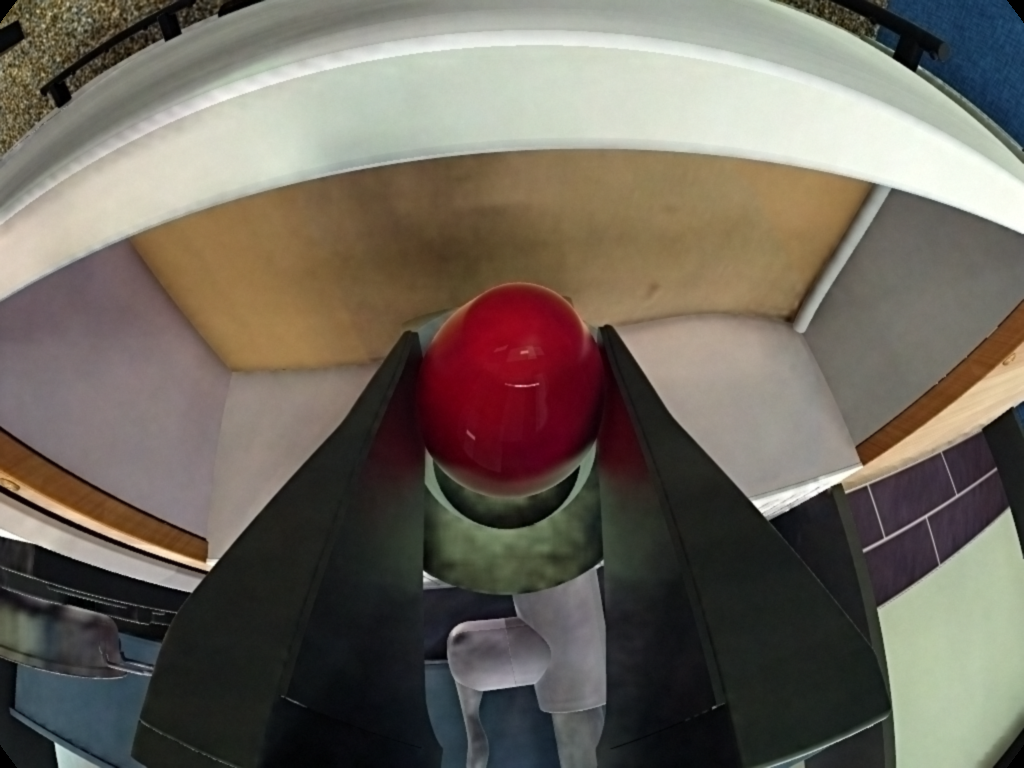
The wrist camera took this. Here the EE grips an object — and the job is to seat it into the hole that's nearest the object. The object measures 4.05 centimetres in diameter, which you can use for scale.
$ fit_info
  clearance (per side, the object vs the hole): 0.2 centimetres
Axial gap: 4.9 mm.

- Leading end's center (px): [507, 413]
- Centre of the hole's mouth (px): [504, 436]
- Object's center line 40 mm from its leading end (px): [525, 322]
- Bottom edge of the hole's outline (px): [504, 529]
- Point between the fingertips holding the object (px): [510, 350]
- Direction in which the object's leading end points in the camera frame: [-0.08, 0.40, 0.91]
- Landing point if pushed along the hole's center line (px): [507, 419]
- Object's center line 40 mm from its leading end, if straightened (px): [502, 340]

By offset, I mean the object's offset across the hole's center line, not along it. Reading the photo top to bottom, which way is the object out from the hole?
Toward the top

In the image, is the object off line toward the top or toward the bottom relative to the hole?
Toward the top

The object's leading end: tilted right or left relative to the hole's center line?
Left

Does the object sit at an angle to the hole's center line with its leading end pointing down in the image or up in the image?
Down
